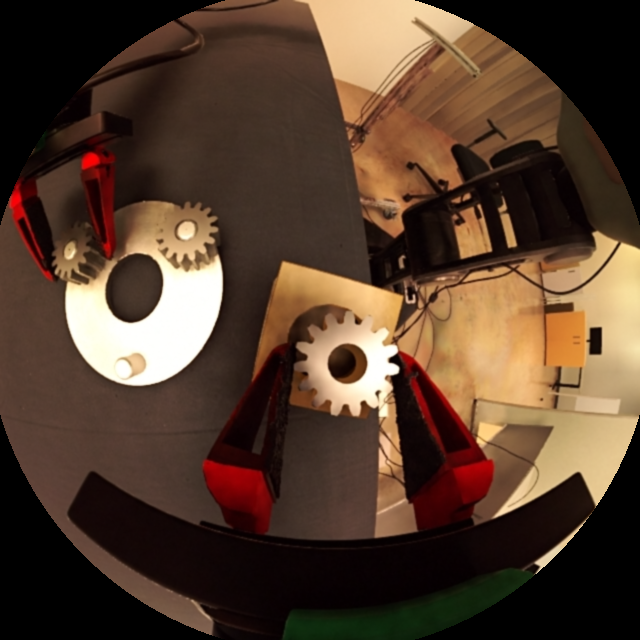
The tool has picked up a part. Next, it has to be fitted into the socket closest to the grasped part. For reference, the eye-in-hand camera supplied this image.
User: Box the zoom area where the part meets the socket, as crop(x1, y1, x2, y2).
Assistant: crop(240, 250, 460, 470)
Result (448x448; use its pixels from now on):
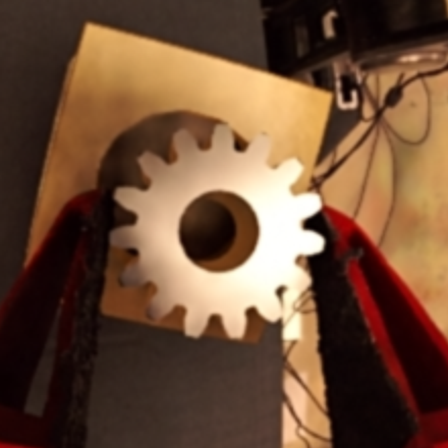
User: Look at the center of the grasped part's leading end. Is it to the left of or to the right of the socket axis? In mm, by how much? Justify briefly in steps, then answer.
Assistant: Leading end at (205, 230), socket at (180, 198)
Gap along the axis ≈ 5.4 mm
Pushed straight in, it lands at (201, 225)
Its miss has a component of 21.8 px right
Scale that way ≈ 3.94 px/mm
Offset = 21.8 / 3.94 = 5.5 mm
So: right, 5.5 mm
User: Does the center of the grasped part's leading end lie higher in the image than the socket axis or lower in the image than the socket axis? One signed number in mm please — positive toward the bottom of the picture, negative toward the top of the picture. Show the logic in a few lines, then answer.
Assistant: Leading end at (205, 230), socket at (180, 198)
Gap along the axis ≈ 5.4 mm
Pushed straight in, it lands at (201, 225)
Its miss has a component of 27.3 px toward the bottom of the picture
Scale that way ≈ 3.89 px/mm
Offset = 27.3 / 3.89 = 7.0 mm
So: 7.0
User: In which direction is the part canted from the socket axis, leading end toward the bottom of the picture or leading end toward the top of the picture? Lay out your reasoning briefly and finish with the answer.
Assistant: Leading end at (205, 230)
20 mm back along its center line: (216, 231)
If it were straight, that would be at (221, 253)
The difference has a component of 21.8 px toward the top of the picture
At about 4.79 px/mm, that's 21.8 / 4.79 = 4.6 mm
Its back end leans asin(4.6 / 20) = 13° that way, so its leading end points toward the bottom of the picture
So: down
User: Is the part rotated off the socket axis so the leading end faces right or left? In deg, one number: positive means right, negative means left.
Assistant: 3
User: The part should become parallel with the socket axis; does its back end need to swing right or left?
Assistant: right
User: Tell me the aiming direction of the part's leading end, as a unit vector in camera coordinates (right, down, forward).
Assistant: [-0.02, 0.18, 0.98]
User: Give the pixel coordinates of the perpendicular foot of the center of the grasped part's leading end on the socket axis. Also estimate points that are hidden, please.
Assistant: (182, 202)
